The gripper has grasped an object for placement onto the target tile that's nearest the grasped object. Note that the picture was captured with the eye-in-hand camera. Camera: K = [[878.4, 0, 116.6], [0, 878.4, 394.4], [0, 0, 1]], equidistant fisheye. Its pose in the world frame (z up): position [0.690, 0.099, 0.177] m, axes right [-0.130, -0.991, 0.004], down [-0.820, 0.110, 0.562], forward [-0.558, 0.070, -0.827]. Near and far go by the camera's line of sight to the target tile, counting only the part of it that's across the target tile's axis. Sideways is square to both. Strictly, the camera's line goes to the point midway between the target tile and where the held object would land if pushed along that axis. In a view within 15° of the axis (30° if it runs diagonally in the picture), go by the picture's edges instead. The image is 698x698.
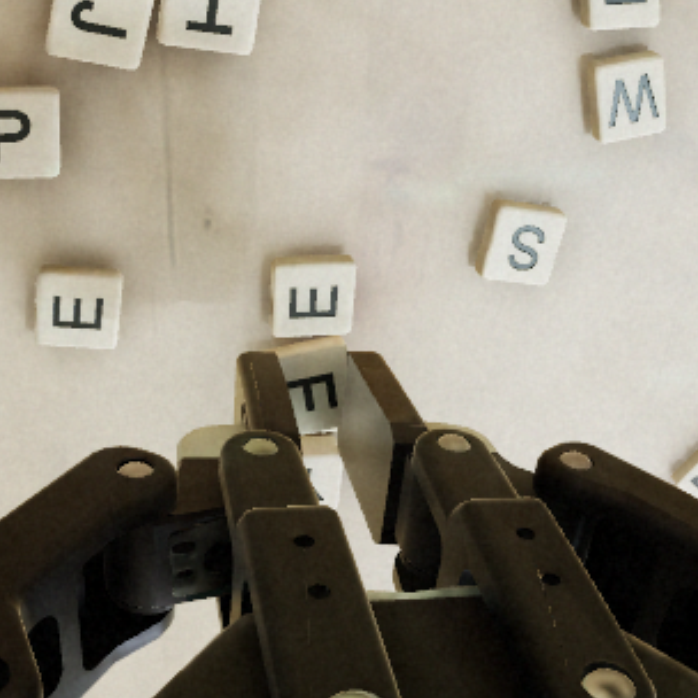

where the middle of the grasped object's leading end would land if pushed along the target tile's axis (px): (279, 312)

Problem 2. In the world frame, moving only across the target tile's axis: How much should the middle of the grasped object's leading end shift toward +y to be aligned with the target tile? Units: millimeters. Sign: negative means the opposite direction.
-8

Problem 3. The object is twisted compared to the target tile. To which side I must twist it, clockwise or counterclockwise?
Clockwise

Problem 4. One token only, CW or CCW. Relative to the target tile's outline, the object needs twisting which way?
CW
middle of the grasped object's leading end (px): (302, 384)
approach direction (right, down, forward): [0.00, -0.56, 0.83]
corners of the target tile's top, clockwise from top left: (273, 264), (358, 261), (352, 335), (271, 339)
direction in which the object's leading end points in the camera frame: [0.03, -0.51, 0.86]

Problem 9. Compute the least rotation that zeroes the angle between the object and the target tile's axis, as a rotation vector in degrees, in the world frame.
[2, -3, 0]
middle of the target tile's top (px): (314, 301)

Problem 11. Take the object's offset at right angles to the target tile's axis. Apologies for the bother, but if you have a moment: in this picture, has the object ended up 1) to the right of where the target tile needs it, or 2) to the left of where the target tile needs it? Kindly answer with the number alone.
2

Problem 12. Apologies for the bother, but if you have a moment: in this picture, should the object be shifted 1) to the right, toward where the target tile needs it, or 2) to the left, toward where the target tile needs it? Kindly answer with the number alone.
1
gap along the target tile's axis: 29 mm

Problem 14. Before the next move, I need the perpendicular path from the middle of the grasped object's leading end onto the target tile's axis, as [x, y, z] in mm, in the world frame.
[1.9, -8.2, 0.0]

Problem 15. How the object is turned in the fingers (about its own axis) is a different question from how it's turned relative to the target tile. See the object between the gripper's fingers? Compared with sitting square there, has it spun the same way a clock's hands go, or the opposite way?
It has spun the opposite way to a clock's hands, by 14°.

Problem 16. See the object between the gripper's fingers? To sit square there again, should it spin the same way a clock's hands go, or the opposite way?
It should spin the same way as a clock's hands, by 14°.
